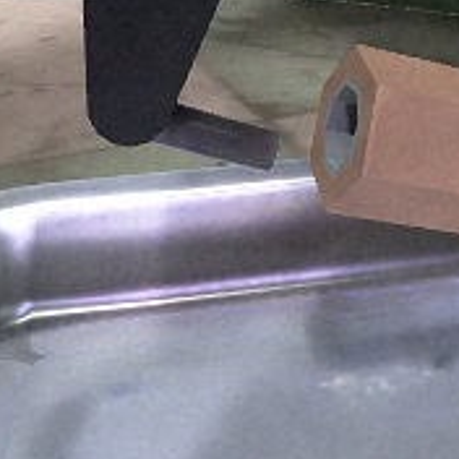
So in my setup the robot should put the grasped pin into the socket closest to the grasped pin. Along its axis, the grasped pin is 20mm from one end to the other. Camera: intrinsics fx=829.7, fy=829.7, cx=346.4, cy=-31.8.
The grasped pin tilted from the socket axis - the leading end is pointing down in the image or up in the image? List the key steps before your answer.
Leading end at [272, 152]
10 mm back along its center line: [190, 130]
If it were straight, that would be at [189, 137]
The difference has a component of 7.2 px up in the image
At about 9.15 px/mm, that's 7.2 / 9.15 = 0.8 mm
Its rear end leans asin(0.8 / 10) = 5° that way, so its leading end points down in the image
Answer: down
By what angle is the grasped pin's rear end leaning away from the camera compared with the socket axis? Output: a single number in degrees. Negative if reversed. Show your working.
Leading end at [272, 152]
10 mm back along its center line: [190, 130]
If it were straight, that would be at [189, 137]
The difference has a component of 0.3 px farther from the camera
At about 1.91 px/mm, that's 0.3 / 1.91 = 0.2 mm
Its rear end leans asin(0.2 / 10) = 1° that way, so its leading end points closer to the camera
Answer: 1
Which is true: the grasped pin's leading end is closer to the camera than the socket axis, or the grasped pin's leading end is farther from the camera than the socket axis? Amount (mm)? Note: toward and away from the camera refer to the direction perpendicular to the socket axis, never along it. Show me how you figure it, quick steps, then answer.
Leading end at [272, 152], socket at [340, 126]
Gap along the axis ≈ 7.1 mm
Pushed straight in, it lands at [328, 162]
Its miss has a component of 5.5 px farther from the camera
Scale that way ≈ 3.14 px/mm
Offset = 5.5 / 3.14 = 1.8 mm
Answer: 1.8 mm farther
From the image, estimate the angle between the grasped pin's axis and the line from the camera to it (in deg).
73
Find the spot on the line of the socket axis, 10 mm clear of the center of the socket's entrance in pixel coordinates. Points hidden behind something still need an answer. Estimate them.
[261, 110]
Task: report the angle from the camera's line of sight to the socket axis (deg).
68
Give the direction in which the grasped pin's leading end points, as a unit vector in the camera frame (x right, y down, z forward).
[0.90, 0.32, 0.31]
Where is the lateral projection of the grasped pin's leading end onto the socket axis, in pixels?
[285, 115]
